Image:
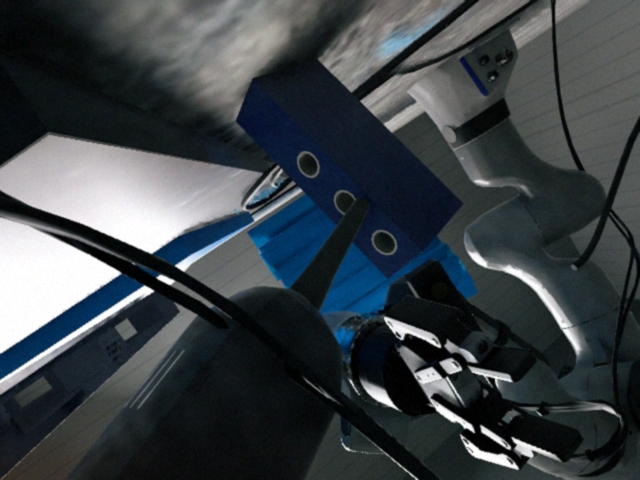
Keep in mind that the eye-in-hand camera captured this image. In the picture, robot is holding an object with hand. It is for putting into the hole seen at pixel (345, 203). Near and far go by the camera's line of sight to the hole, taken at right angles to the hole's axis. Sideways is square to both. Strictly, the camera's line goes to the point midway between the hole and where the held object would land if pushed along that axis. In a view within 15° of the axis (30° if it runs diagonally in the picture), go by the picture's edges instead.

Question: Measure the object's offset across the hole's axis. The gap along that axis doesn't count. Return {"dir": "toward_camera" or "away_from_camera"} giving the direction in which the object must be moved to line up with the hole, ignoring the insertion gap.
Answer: {"dir": "away_from_camera"}
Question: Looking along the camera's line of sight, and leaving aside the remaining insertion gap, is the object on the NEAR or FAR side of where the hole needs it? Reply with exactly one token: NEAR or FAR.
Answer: NEAR
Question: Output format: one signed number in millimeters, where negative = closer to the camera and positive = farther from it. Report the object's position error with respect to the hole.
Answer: -10.5
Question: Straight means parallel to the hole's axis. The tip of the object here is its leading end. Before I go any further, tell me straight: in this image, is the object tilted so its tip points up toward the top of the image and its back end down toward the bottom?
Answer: Yes
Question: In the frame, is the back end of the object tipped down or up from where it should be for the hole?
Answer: down
